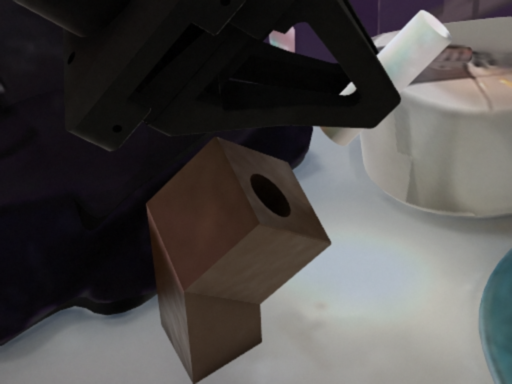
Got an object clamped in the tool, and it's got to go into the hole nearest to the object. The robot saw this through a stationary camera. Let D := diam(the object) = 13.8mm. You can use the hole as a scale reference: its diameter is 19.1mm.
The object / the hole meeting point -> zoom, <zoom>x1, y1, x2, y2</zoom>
<zoom>170, 40, 480, 350</zoom>
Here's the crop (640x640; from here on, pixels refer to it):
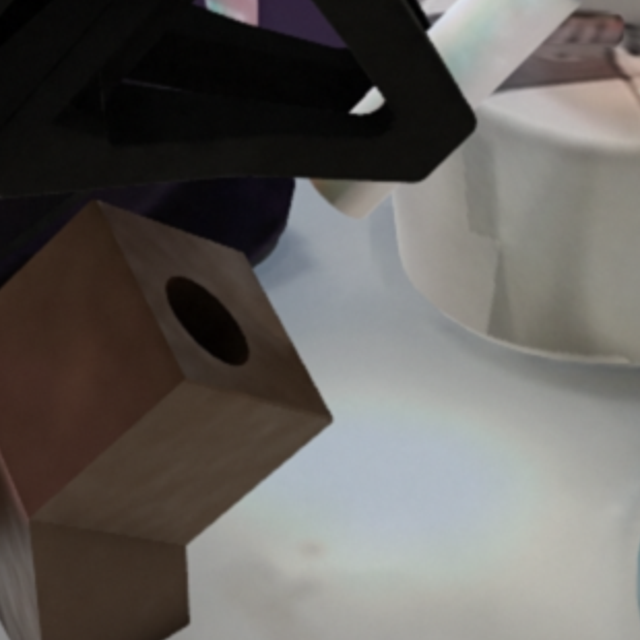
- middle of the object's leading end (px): [335, 188]
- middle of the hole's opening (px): [207, 320]
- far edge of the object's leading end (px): [346, 177]
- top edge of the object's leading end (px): [304, 158]
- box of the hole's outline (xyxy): [165, 276, 248, 365]
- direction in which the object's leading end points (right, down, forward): [-0.61, 0.63, 0.47]
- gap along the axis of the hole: 31.3 mm
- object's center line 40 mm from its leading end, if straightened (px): [517, 23]
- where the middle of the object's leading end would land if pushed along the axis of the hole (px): [204, 306]
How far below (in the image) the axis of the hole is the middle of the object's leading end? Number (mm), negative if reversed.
-2.1
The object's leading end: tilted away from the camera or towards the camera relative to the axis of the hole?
away
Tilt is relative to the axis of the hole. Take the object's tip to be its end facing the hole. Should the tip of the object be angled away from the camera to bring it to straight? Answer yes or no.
no
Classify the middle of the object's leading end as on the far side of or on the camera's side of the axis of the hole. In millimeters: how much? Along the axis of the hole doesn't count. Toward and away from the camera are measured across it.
far side, 3.0 mm
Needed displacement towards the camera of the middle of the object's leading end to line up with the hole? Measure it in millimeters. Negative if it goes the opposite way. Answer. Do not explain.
3.0
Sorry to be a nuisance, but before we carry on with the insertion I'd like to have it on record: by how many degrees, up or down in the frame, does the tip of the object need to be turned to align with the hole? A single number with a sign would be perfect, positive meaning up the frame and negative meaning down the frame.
+3°
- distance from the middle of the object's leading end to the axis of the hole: 3.7 mm
